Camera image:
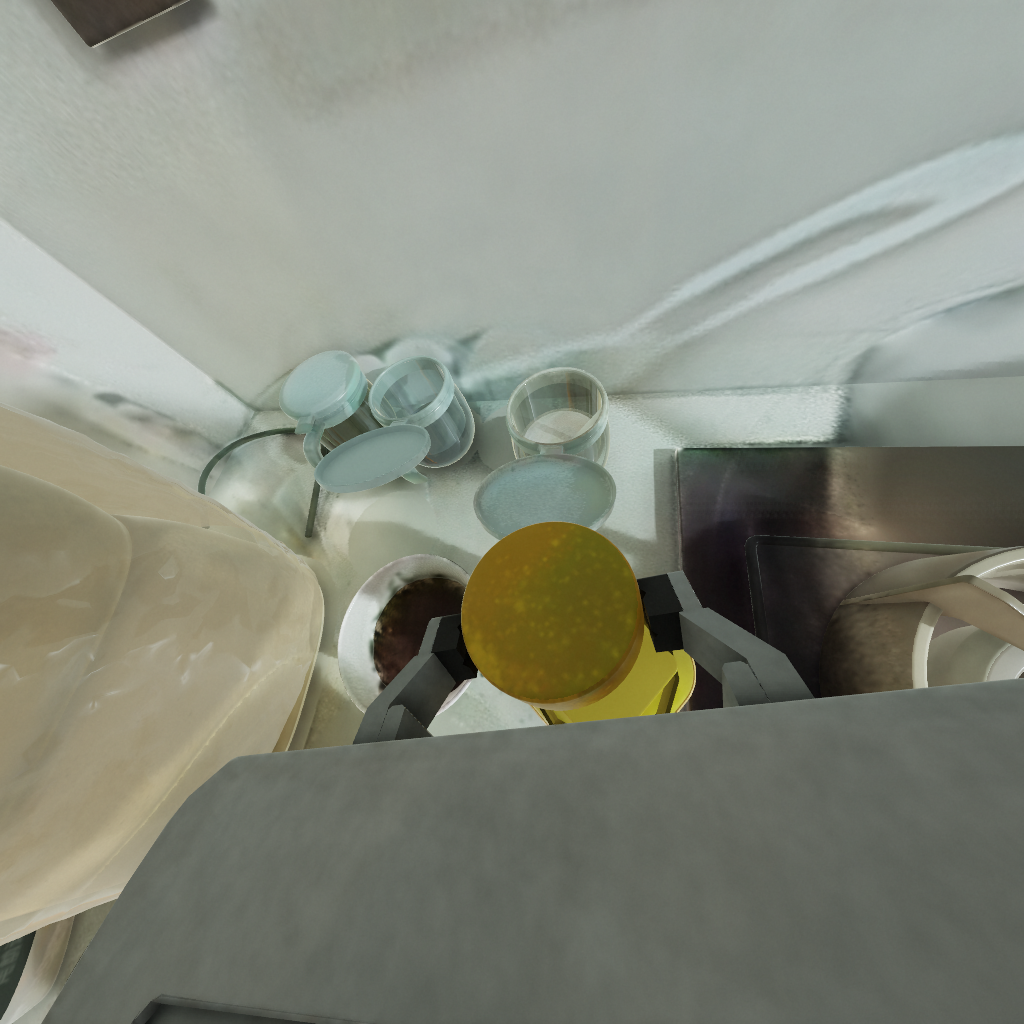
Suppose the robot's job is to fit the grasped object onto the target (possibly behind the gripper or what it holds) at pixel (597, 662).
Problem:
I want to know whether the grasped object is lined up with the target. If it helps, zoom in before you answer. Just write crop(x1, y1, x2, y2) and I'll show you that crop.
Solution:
crop(370, 400, 770, 800)
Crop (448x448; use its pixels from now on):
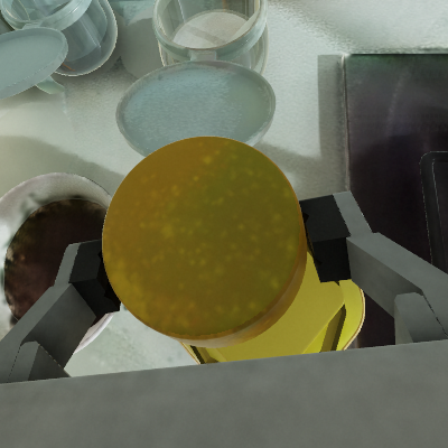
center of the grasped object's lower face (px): (208, 242)
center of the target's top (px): (254, 294)
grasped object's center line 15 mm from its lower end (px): (197, 227)
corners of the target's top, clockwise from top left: (247, 204), (352, 295), (263, 404), (165, 293)
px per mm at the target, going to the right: 3.1
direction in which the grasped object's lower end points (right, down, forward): [0.34, 0.54, 0.77]
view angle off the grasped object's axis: 21°
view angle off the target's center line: 1°
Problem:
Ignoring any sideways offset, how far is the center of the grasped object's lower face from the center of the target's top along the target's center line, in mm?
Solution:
Unclear when looking along the axis: about 5 to 21 mm. A look from the side would settle it.
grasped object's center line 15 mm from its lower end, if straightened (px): (203, 235)
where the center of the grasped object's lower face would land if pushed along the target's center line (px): (211, 245)
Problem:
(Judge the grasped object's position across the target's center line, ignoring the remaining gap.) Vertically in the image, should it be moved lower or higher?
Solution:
Lower
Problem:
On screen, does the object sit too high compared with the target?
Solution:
Yes
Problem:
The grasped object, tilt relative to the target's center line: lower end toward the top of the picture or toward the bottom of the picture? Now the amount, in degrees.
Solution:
10° down
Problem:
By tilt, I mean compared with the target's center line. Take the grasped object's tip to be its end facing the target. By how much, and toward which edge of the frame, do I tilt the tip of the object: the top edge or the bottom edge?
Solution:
10° toward the top edge
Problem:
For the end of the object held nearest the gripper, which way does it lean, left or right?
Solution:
left
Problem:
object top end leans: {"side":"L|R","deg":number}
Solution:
{"side":"L","deg":7}
